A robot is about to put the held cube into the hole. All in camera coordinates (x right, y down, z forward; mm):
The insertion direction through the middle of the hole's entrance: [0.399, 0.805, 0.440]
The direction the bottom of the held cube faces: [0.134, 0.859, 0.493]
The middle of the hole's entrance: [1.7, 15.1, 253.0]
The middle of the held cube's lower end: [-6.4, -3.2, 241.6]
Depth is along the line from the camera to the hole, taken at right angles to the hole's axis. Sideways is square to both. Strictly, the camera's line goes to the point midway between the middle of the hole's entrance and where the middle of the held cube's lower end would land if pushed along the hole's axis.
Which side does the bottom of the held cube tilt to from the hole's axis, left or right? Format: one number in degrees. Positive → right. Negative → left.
-15

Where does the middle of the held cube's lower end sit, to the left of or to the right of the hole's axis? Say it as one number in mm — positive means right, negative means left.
+0.8

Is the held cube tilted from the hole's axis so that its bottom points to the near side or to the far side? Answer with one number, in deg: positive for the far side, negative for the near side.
+5

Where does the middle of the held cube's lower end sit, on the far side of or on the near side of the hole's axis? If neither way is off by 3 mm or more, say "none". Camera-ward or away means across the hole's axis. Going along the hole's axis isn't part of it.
none
